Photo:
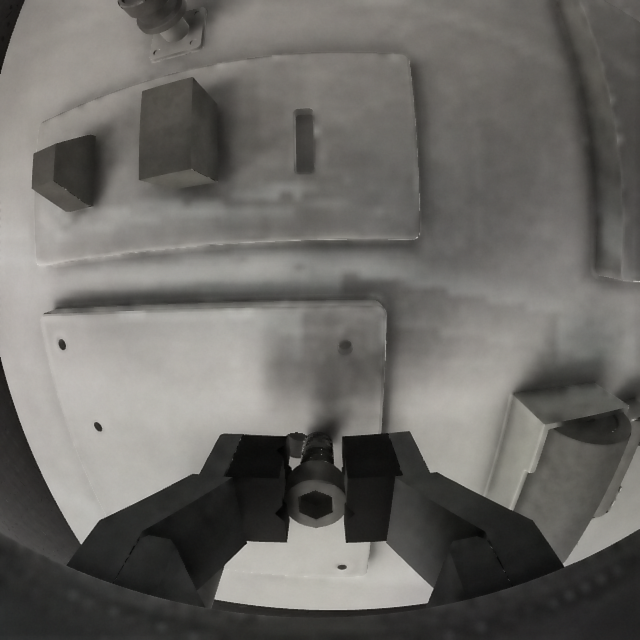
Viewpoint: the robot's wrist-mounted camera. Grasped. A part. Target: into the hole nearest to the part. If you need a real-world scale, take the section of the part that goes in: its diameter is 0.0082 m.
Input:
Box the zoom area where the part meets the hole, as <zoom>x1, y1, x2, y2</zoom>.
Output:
<zoom>250, 390, 400, 540</zoom>
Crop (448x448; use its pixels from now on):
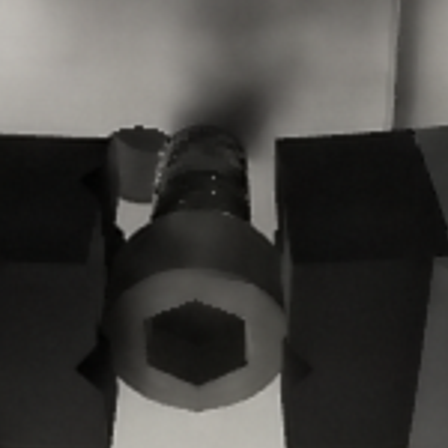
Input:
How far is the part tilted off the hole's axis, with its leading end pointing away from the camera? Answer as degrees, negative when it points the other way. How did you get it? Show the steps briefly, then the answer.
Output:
Leading end at (202, 161)
20 mm back along its center line: (198, 278)
If it were straight, that would be at (192, 307)
The difference has a component of 27.9 px toward the camera
At about 9.46 px/mm, that's 27.9 / 9.46 = 2.9 mm
Its tail end leans asin(2.9 / 20) = 8° that way, so its leading end points away from the camera
=> +8
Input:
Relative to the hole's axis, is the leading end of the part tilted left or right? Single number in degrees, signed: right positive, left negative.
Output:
-1
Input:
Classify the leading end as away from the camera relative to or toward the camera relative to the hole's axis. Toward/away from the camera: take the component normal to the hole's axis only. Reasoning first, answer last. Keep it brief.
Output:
Leading end at (202, 161), hole at (142, 167)
Gap along the axis ≈ 0.8 mm
Pushed straight in, it lands at (203, 156)
Its miss has a component of 17.9 px toward the camera
Scale that way ≈ 8.53 px/mm
Offset = 17.9 / 8.53 = 2.1 mm
=> toward
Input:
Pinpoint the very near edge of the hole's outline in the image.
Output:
(146, 128)
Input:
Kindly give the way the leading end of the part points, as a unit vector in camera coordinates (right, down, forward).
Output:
[0.01, -0.09, 1.00]
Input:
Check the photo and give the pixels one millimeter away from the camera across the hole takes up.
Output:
8.4
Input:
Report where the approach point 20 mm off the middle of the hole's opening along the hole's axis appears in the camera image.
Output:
(117, 311)
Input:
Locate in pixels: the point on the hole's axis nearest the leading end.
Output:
(141, 171)
